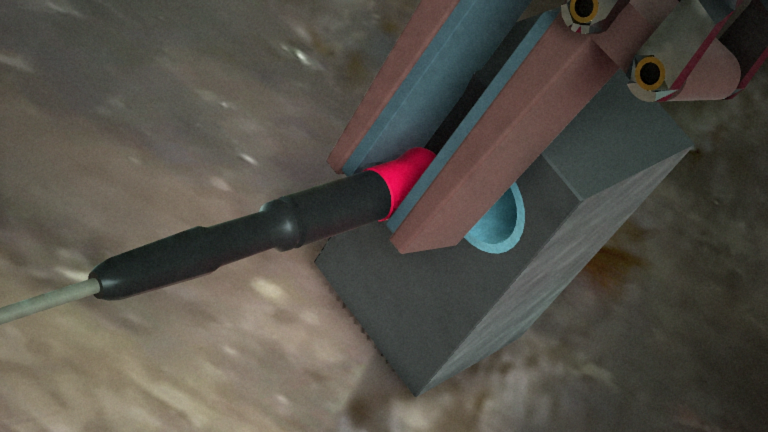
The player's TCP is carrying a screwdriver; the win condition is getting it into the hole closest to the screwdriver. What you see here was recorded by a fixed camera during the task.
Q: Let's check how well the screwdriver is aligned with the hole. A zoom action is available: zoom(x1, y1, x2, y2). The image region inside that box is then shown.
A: zoom(260, 20, 590, 350)
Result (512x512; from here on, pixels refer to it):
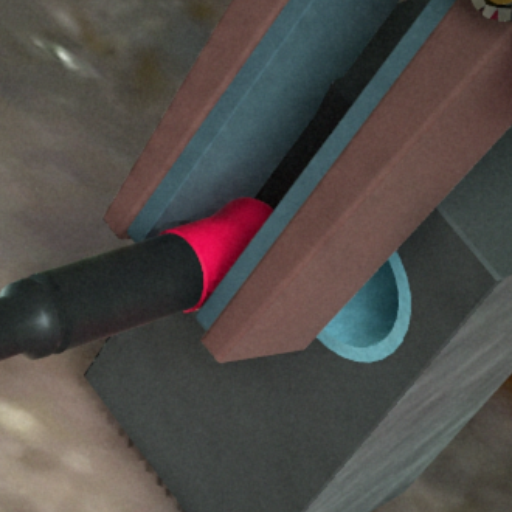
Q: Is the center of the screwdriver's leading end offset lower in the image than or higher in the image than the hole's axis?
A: Higher
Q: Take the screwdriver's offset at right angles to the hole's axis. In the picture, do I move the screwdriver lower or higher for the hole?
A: Move it lower in the picture.
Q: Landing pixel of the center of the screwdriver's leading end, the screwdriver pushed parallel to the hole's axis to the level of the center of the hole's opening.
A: (300, 227)
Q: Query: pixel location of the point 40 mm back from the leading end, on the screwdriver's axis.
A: (39, 316)
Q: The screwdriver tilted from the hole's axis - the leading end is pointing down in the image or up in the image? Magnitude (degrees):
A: Down, 4°
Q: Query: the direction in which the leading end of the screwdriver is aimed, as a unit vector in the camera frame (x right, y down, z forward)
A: [0.74, -0.25, 0.63]
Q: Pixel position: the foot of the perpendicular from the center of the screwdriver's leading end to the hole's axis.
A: (305, 301)
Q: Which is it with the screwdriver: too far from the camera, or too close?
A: Too far from the camera, 4.0 mm.
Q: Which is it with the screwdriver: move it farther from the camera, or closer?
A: Move it closer to the camera, 4.0 mm.
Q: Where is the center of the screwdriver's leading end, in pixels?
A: (259, 244)
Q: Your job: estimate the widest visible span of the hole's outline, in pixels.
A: 137 px
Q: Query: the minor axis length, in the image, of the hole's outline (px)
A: 93 px
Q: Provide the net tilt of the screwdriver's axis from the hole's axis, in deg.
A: 4°
